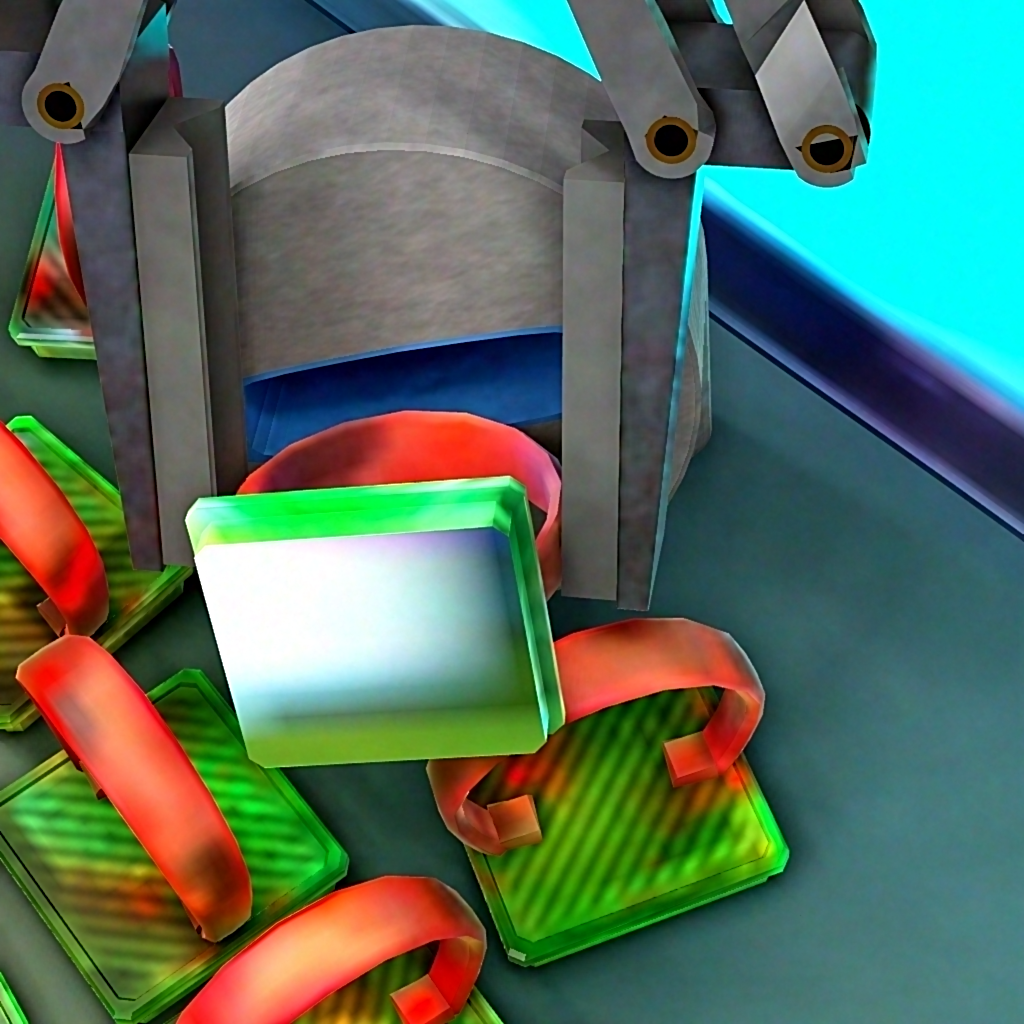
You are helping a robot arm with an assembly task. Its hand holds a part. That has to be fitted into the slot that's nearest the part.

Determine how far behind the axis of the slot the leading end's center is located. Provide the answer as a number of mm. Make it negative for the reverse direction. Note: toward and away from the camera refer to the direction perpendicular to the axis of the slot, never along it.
6.2
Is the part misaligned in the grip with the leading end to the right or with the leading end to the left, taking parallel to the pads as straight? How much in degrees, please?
Left, 4 deg
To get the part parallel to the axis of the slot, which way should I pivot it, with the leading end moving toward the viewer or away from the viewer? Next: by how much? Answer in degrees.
Toward, 1 deg
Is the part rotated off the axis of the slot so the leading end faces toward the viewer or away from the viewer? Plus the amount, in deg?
Away, 1 deg
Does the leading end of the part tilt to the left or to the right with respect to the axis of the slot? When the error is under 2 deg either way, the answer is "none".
none
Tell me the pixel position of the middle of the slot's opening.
(414, 395)
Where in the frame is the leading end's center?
(414, 440)
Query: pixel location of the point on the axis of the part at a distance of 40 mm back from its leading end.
(381, 614)
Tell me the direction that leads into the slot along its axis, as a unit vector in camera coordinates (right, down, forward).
[0.08, -0.61, 0.79]
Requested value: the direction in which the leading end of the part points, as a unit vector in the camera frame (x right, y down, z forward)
[0.08, -0.60, 0.80]
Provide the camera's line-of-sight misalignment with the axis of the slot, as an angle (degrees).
36 deg
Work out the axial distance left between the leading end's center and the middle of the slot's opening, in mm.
2.3 mm
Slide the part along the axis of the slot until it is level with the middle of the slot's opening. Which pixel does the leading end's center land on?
(416, 431)
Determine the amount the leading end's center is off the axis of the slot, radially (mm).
6.3 mm
